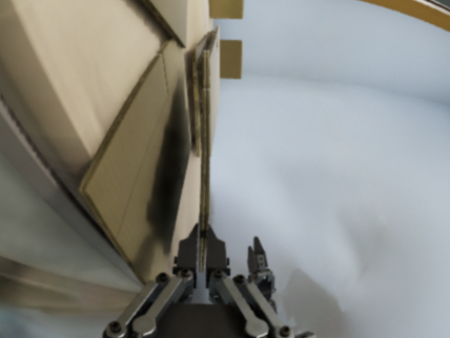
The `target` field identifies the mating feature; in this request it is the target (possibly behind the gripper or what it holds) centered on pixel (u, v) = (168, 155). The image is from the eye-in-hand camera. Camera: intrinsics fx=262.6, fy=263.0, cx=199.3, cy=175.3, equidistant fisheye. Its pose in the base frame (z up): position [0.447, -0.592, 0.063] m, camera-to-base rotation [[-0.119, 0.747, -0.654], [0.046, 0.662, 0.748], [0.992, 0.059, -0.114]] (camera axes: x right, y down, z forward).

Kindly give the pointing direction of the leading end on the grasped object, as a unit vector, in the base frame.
[0.10, -0.06, -0.99]

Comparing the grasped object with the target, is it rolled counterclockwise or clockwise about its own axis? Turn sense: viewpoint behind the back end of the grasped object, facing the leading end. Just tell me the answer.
counterclockwise

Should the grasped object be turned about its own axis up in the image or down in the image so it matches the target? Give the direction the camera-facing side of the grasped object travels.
up

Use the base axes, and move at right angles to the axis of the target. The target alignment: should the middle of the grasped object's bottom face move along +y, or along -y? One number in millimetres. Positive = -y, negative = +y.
+14.8

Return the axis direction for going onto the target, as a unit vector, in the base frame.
[0.00, 0.00, -1.00]

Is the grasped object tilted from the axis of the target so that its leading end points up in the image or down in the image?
down

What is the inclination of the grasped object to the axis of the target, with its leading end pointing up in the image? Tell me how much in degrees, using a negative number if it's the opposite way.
-2

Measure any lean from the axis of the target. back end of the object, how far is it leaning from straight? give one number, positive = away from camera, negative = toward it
+6°

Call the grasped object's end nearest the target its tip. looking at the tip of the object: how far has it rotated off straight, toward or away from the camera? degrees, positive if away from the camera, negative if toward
-6°

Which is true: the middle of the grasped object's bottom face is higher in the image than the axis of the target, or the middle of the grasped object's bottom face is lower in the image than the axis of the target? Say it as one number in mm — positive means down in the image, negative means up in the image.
+7.7

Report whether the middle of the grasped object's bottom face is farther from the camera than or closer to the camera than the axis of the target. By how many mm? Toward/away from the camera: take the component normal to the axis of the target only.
Unclear from this view: somewhere between 0.0 mm and 21.0 mm farther. I'd look again from closer, or from another side.

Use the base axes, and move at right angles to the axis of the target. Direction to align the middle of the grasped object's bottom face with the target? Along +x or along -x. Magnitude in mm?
3.8 mm +x

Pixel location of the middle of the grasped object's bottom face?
(200, 163)

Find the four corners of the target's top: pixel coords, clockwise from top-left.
(181, 24), (191, 145), (160, 302), (87, 190)

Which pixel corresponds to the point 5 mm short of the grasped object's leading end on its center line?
(205, 163)

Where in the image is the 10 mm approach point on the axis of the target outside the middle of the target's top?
(177, 155)

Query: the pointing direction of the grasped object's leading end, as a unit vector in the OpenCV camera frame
[-1.00, -0.02, 0.01]

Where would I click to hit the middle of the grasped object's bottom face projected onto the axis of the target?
(199, 156)

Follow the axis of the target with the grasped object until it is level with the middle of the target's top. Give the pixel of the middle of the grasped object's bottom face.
(170, 162)
